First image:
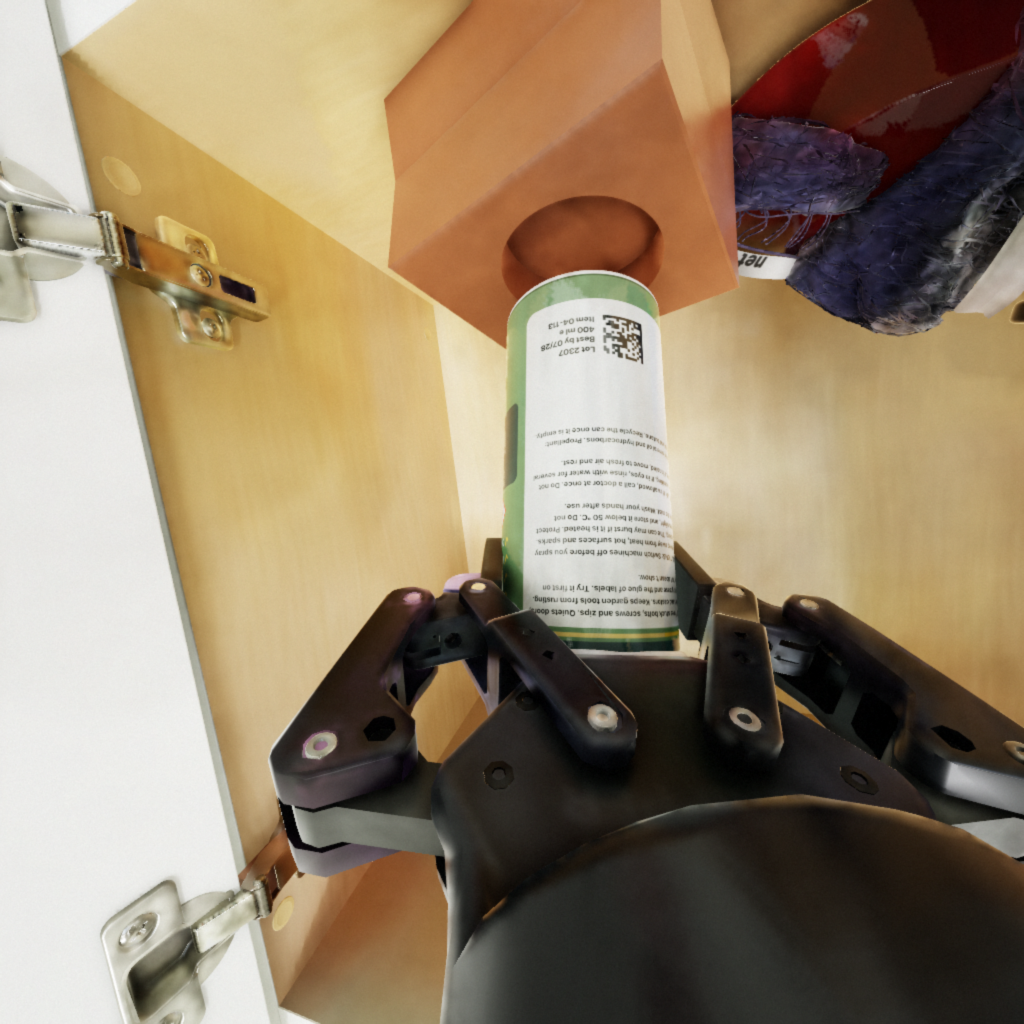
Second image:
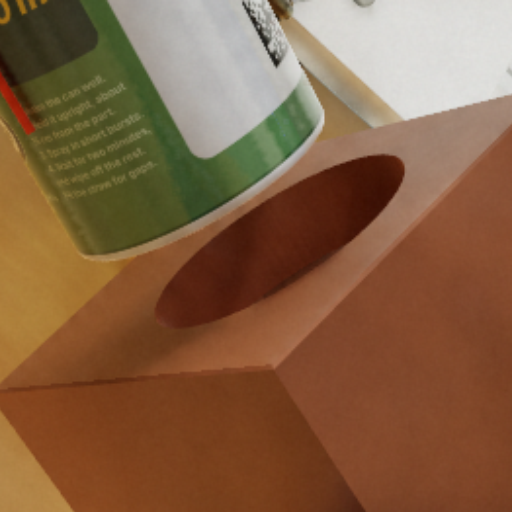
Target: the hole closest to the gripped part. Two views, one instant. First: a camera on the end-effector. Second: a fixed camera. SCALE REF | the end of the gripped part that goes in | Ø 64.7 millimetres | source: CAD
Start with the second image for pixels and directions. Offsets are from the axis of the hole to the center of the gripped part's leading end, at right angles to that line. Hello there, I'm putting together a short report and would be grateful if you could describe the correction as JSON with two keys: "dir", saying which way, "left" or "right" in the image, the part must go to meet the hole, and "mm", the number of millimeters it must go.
{"dir": "right", "mm": 8}
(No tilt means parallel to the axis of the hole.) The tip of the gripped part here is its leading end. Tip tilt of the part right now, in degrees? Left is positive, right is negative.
+3°
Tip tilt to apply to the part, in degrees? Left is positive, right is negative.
-3°
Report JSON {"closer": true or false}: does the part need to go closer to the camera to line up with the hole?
{"closer": false}
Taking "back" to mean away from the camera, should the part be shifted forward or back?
back
